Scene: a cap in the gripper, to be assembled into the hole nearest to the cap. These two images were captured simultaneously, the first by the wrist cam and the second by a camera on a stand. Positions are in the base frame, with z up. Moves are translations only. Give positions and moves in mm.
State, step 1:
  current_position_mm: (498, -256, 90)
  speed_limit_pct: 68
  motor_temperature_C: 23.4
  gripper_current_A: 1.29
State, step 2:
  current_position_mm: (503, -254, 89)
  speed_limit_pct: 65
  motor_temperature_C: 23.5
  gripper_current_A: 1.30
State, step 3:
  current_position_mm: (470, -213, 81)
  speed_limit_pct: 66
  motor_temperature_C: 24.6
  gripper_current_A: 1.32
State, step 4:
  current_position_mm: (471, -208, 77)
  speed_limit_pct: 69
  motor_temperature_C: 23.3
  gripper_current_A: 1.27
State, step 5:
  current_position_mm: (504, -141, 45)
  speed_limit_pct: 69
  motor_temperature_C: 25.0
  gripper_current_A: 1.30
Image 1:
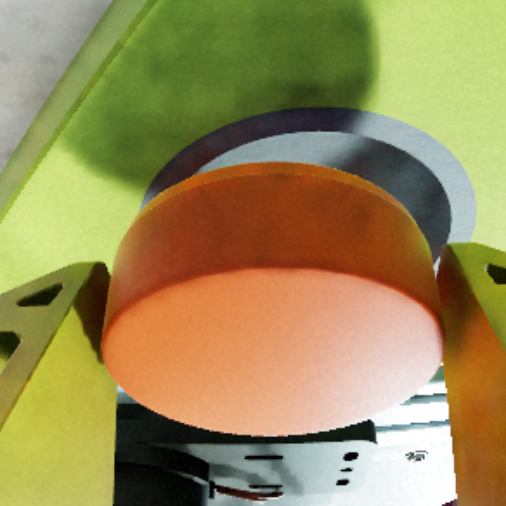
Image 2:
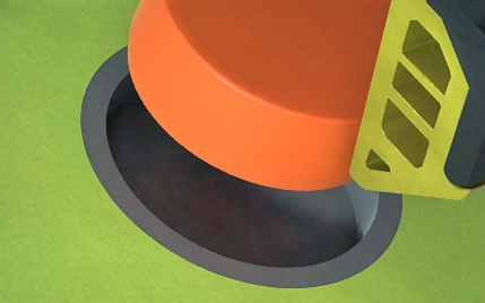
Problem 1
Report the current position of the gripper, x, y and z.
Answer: (504, -141, 45)
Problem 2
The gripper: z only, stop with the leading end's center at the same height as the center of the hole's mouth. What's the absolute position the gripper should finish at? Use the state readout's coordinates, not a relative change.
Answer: (504, -141, 35)
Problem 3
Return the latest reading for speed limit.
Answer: 69%
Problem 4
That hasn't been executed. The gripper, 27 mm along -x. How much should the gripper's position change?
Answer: (-27, 0, 0)
